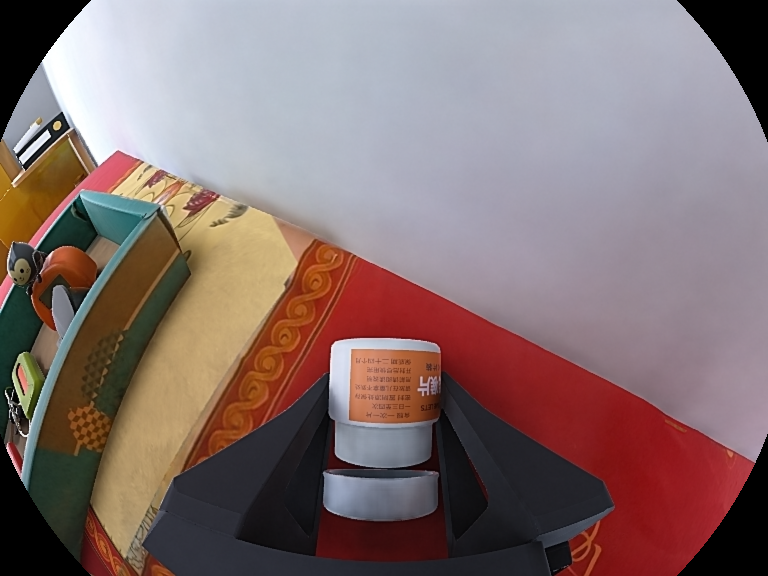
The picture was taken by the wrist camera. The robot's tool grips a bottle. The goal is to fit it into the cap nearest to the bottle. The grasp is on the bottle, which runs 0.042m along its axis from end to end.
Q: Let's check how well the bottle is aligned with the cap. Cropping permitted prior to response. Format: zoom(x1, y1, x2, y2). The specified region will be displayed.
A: zoom(280, 290, 500, 510)
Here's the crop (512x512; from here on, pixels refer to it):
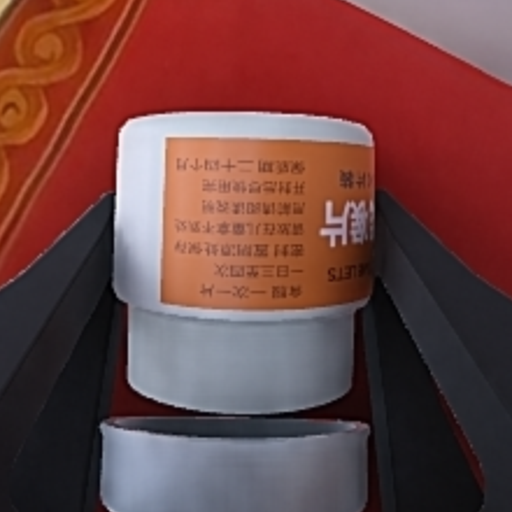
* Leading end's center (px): (239, 379)
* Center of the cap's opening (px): (235, 426)
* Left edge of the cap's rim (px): (116, 420)
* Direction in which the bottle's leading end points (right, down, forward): [-0.03, 0.95, -0.30]
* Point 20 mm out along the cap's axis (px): (237, 308)
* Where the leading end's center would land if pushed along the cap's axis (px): (239, 426)
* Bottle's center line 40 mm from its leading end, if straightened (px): (243, 151)

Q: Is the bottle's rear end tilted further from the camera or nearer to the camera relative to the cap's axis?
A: Nearer

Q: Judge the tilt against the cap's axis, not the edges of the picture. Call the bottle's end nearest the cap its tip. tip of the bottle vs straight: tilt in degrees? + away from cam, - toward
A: +15°

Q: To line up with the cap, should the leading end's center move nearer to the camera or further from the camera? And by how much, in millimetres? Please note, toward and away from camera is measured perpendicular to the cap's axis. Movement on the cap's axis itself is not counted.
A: Unclear from this view: somewhere between 4.0 mm nearer and 14.0 mm further. I'd look again from closer, or from another side.

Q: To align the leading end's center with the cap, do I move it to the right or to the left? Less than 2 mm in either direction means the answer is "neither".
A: neither
